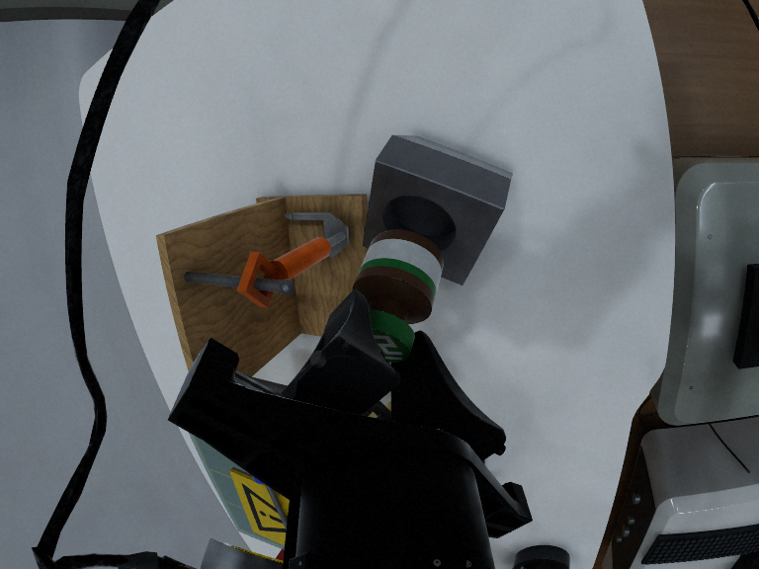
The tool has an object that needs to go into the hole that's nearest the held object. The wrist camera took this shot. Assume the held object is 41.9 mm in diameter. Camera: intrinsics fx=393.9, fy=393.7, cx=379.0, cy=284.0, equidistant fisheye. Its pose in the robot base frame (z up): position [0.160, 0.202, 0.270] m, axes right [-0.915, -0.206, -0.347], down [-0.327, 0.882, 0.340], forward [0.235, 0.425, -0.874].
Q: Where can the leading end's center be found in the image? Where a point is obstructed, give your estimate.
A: (407, 254)
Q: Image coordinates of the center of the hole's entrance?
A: (418, 225)
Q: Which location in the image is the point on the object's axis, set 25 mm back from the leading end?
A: (394, 290)
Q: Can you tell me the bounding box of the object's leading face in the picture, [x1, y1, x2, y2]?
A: [371, 228, 443, 278]
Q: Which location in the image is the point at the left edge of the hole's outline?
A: (383, 210)
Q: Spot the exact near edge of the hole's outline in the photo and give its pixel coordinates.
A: (429, 200)
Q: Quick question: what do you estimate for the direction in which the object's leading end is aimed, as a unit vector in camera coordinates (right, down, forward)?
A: [0.29, -0.79, 0.55]
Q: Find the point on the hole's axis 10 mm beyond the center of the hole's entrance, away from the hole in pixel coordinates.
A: (413, 237)
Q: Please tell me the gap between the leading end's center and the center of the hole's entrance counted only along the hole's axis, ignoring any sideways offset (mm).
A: 20
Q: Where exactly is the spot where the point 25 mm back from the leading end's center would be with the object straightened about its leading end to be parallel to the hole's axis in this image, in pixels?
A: (391, 289)
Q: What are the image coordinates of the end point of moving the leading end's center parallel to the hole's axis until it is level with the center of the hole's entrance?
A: (417, 230)
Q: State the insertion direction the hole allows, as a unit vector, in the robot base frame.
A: [0.05, -0.52, -0.85]
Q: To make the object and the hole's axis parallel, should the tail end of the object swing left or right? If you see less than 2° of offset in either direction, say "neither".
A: left
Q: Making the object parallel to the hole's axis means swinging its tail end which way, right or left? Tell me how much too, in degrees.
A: 4° left
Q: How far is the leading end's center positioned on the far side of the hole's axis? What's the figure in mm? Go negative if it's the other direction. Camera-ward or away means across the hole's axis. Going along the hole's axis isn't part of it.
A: 4
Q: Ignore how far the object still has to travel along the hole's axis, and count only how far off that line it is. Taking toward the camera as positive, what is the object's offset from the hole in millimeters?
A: -4 mm
